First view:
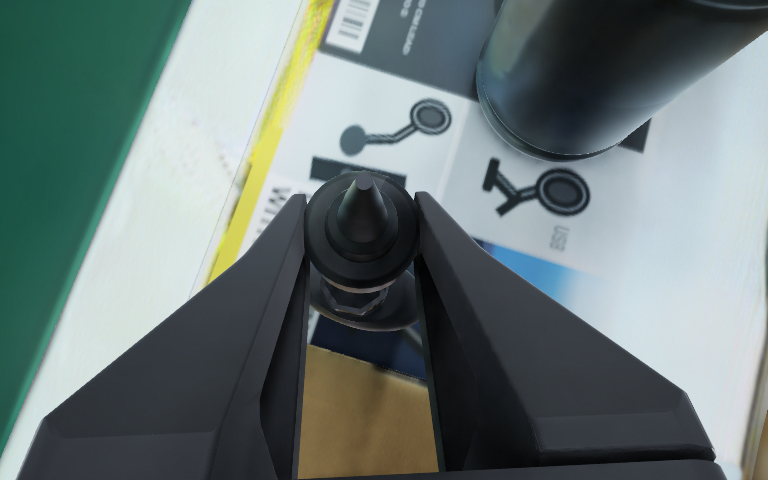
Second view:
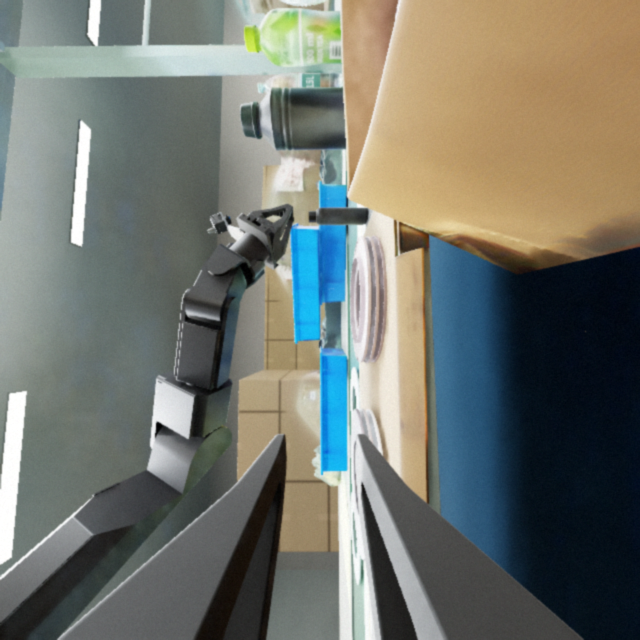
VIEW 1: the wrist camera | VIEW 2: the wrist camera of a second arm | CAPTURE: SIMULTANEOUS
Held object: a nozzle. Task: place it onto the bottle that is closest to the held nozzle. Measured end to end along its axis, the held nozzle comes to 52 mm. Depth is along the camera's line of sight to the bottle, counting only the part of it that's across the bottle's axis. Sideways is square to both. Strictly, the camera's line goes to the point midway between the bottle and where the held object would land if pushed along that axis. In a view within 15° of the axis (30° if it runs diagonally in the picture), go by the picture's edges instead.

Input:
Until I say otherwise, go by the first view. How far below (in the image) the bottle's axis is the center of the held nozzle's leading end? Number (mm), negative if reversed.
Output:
-6.5
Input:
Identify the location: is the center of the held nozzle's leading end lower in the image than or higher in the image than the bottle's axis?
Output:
Higher
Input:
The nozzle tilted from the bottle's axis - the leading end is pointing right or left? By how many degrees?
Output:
Left, 1 deg
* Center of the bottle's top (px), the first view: (354, 278)
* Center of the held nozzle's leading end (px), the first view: (361, 239)
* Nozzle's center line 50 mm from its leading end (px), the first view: (363, 185)
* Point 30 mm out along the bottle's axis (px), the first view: (352, 266)
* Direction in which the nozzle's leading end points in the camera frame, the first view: [-0.05, 0.16, 0.99]
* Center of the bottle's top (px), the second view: (308, 216)
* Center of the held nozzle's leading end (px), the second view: (292, 213)
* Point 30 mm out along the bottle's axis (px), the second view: (292, 216)
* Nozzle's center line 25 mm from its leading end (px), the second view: (279, 213)
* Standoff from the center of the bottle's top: 30.2 mm
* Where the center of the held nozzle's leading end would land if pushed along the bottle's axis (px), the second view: (308, 213)
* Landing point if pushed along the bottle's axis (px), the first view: (362, 257)
